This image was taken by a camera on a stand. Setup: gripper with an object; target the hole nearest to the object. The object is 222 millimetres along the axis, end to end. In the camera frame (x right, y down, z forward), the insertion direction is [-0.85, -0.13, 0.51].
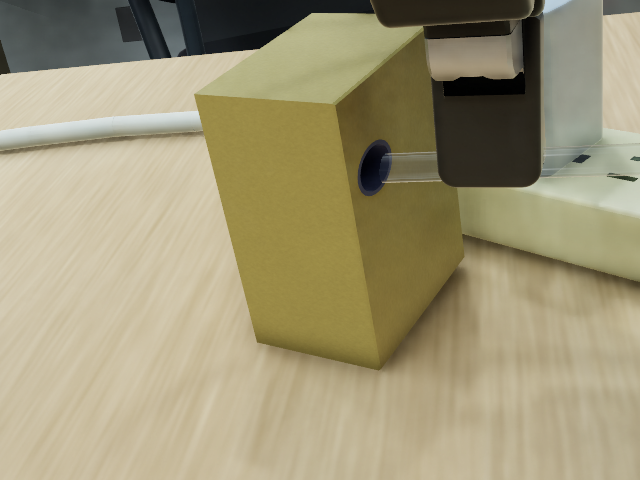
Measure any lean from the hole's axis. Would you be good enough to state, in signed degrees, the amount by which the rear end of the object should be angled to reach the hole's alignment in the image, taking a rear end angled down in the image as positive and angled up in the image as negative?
+8°

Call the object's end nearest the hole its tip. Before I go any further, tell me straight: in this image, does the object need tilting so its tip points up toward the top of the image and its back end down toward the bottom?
Yes

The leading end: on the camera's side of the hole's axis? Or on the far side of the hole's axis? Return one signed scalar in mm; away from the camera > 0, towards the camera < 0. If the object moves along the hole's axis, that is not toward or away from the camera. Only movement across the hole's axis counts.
0

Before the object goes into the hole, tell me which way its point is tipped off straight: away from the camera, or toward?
Toward

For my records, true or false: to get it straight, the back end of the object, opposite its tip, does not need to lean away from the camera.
True

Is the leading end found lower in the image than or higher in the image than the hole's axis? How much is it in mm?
0 mm

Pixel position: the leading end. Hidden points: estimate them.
(384, 168)

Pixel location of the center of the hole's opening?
(375, 167)

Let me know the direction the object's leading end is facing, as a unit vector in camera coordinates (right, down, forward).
[-0.94, 0.01, 0.34]

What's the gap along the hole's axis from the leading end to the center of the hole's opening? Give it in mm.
2 mm

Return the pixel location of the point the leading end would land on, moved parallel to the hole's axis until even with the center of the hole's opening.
(375, 167)
